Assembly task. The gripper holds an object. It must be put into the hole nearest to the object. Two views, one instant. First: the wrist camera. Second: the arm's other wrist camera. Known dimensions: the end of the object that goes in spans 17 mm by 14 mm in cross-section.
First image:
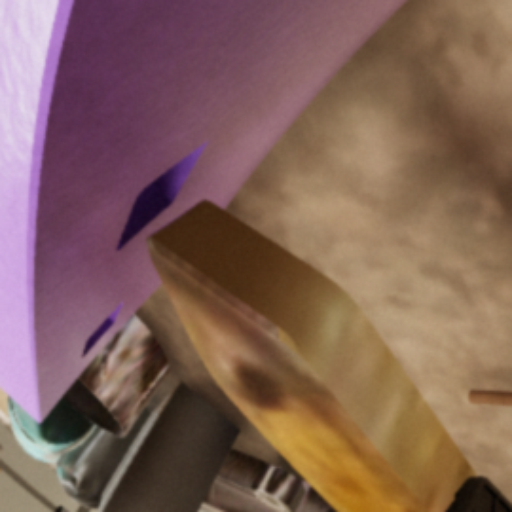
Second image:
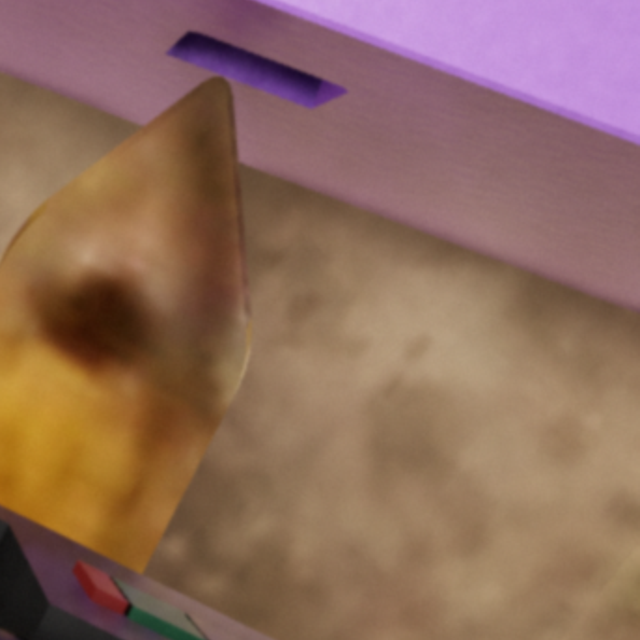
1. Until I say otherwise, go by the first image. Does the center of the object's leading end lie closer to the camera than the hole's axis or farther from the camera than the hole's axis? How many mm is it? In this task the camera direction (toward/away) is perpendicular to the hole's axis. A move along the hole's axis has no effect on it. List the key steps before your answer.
The first image: leading end at (173, 218), hole at (158, 198)
The second image: leading end at (209, 91), hole at (253, 71)
Let g be the gap along the axis, d the offset away from the first image's camera, and s the offset downward in the first image
s ≈ 0.6 mm
In the first image it looks 4.3 mm out along the axis: 0.98 g + 0.21 d = 4.3
In the second image it looks -3.9 mm across the axis (right is positive): -0.91 d - 0.41 s = -3.9
Solving: g = 3.5 mm, d = 4.0 mm
So: 4.0 mm farther
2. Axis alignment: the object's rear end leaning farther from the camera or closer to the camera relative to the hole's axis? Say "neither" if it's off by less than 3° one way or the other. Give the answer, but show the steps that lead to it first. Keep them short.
If it were straight, the object would be seen about 81° from end-on
It's seen about 81° from end-on
Its rear end leans 81 - 81 = 0°
So: neither
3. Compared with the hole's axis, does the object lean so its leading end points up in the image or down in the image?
Up
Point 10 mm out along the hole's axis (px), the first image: (202, 240)
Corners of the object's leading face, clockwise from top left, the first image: (147, 234), (206, 195), (198, 204), (140, 243)
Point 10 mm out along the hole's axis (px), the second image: (222, 153)
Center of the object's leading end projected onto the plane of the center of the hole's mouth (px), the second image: (220, 62)
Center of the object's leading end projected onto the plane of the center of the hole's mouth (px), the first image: (159, 204)
